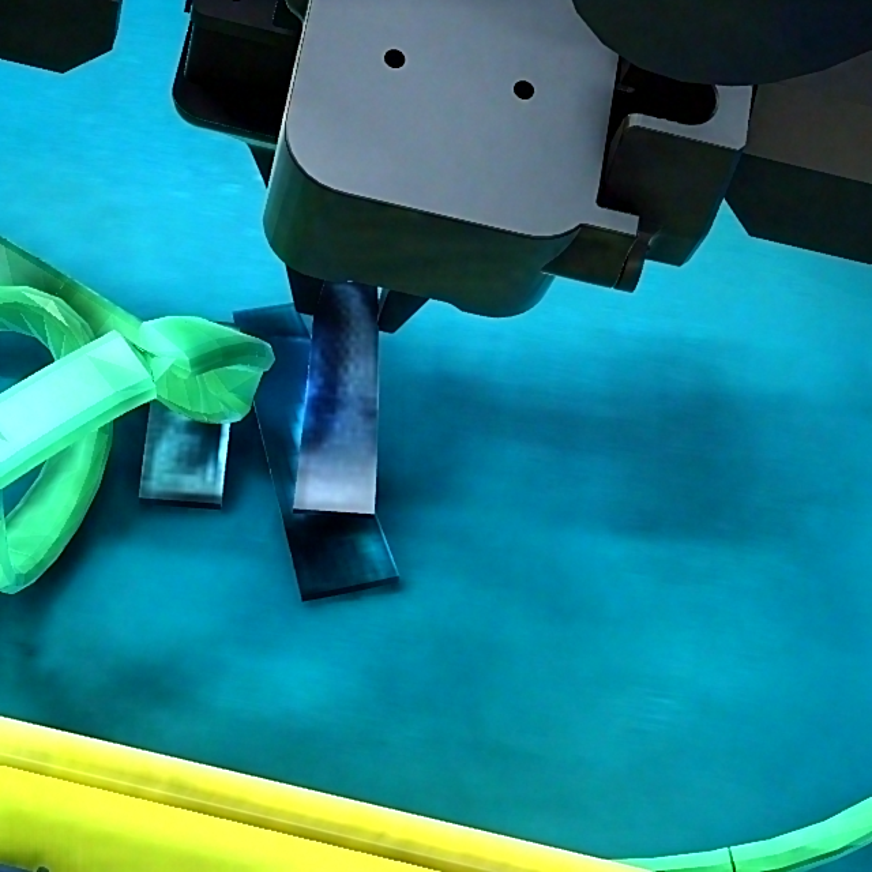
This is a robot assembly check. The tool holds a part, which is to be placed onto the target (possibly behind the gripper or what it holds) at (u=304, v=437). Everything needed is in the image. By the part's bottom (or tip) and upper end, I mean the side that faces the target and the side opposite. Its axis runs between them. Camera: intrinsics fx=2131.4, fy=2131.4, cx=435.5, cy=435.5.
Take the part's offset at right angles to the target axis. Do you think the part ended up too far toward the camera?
No

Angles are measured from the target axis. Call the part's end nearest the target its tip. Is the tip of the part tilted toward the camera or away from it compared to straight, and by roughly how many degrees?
Away from the camera, 12.7°

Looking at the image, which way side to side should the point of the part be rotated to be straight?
Right

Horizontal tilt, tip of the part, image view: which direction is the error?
Left

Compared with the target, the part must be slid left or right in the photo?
Left
